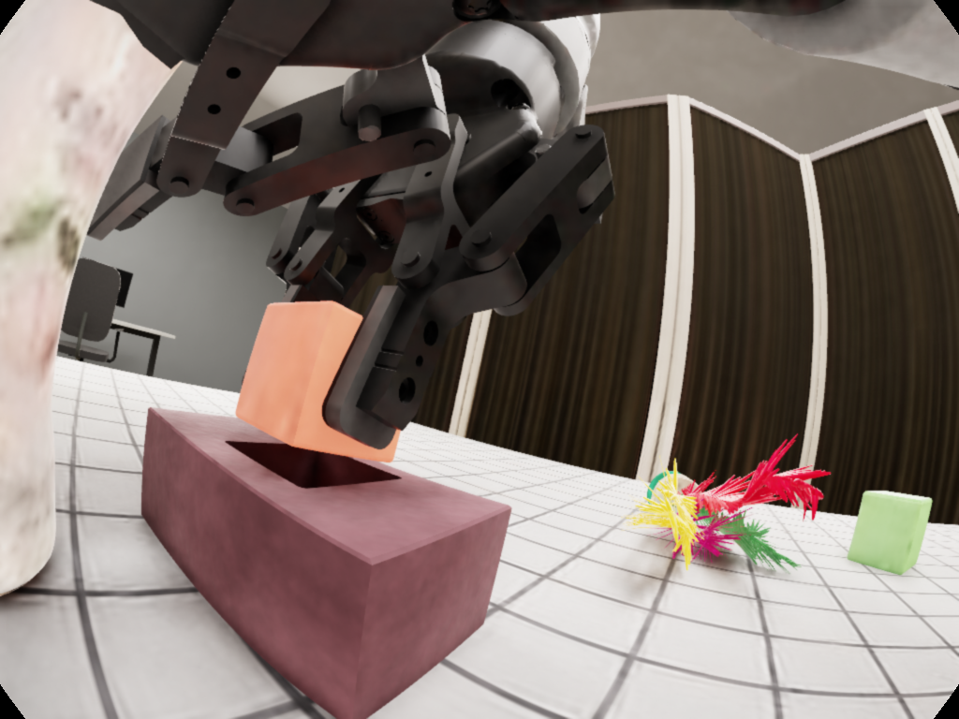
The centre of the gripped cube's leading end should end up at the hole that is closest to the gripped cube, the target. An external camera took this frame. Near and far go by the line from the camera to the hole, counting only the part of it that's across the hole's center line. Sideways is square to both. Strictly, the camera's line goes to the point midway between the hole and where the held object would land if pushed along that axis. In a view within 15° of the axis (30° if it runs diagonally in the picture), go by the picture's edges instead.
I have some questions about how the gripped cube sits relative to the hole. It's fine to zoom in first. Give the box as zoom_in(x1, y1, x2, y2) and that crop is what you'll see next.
zoom_in(160, 250, 460, 550)
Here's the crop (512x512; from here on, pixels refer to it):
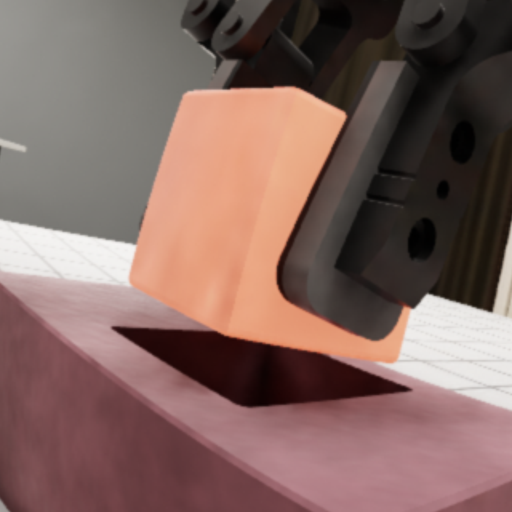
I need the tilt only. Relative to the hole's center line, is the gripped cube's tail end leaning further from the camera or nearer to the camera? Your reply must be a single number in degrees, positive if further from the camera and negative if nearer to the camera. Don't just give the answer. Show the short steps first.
If it were straight, the gripped cube would be seen about 79° from end-on
It's seen about 84° from end-on
Its tail end leans 84 - 79 = 5° further from the camera, so its leading end points nearer to the camera
Answer: +5
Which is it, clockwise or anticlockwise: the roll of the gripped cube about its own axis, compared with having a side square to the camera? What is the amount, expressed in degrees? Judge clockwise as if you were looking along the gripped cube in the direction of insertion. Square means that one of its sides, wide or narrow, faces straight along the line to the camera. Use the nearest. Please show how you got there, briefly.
Across its leading end, its midline runs from (165,306) to (333,341)
Square to the camera, that would run from (156,296) to (357,353)
So it's rolled about 36° anticlockwise
Answer: Anticlockwise, 36 deg
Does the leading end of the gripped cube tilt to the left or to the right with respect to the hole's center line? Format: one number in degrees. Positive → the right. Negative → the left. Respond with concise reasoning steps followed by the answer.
Leading end at (256,326)
30 mm back along its center line: (304,154)
If it were straight, that would be at (292,149)
The difference has a component of 12.8 px to the right
At about 5.86 px/mm, that's 12.8 / 5.86 = 2.2 mm
Its tail end leans asin(2.2 / 30) = 4° that way, so its leading end points to the left
Answer: -4
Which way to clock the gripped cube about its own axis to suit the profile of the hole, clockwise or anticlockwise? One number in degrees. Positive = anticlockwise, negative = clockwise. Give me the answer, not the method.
+7
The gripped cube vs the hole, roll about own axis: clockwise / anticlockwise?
Clockwise
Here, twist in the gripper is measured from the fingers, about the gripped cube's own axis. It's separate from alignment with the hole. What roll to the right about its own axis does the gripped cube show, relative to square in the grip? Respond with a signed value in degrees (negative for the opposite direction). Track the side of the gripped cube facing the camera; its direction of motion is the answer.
-6
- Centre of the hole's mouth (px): (259,361)
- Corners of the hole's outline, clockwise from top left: (107,325), (270,332), (416,390), (242,408)
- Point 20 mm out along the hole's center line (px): (280,246)
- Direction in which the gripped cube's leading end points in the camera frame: [-0.23, 0.95, -0.20]
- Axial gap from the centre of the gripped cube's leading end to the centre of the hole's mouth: 6.2 mm
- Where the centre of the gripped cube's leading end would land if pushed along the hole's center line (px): (251,361)
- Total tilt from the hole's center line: 6 deg
